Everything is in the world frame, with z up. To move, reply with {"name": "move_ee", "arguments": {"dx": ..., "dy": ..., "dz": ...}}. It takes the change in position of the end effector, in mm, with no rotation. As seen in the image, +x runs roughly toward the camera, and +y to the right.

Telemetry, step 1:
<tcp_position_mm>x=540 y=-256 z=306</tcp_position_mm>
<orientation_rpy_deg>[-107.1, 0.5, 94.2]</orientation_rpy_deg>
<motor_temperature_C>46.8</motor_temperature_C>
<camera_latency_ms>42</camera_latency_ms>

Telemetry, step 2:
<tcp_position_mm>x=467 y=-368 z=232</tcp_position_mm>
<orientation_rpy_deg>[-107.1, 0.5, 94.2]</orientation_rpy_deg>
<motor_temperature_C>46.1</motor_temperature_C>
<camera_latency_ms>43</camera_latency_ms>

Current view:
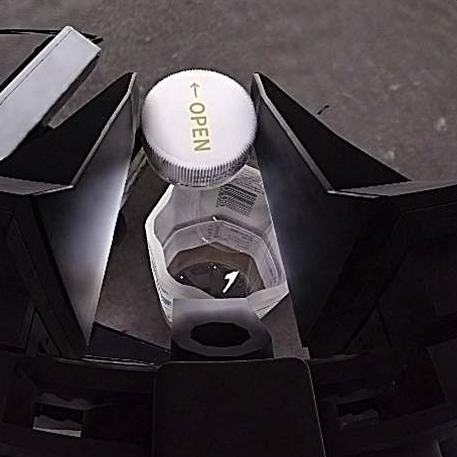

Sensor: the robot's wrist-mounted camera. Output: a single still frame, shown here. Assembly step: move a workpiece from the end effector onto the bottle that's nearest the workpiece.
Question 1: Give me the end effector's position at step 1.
x=540 y=-256 z=306
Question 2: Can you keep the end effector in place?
{"name": "move_ee", "arguments": {"dx": 0, "dy": 0, "dz": 0}}
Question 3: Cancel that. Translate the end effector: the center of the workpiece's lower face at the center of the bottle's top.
{"name": "move_ee", "arguments": {"dx": 7, "dy": 14, "dz": -17}}
